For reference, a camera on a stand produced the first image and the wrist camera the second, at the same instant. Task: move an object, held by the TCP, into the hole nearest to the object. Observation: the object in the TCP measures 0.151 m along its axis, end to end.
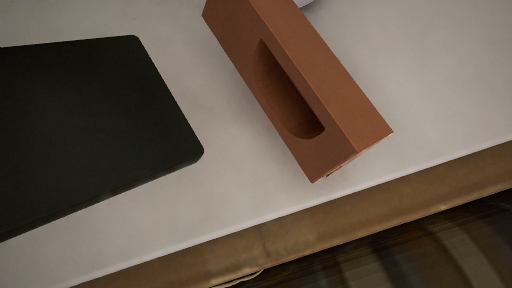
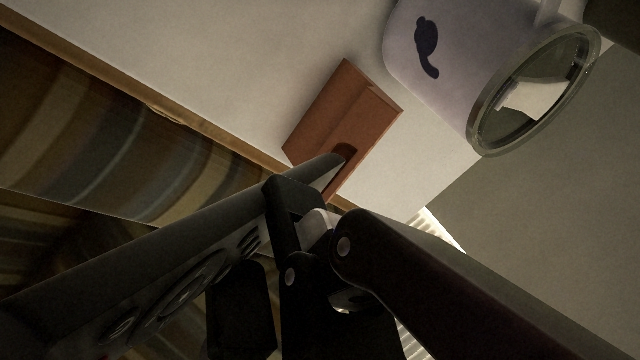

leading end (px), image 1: (165,104)
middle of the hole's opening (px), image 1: (280,95)
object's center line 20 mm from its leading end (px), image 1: (84,126)
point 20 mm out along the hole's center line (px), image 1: (237,108)
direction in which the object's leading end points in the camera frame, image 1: [0.75, -0.32, 0.59]
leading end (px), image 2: (316,177)
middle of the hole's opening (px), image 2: (330,165)
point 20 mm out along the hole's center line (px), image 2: (320,172)
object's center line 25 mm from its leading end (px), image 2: (297,189)
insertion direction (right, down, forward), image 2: [0.33, -0.23, 0.92]
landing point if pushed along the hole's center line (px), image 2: (338,163)
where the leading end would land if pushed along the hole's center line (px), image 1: (277,78)

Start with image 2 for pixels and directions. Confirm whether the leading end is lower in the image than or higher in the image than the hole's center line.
higher

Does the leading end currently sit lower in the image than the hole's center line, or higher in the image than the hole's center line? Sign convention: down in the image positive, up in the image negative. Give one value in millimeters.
-2

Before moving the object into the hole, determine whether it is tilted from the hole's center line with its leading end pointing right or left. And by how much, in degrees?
1° right

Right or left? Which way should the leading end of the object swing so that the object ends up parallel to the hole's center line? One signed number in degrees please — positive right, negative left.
-1
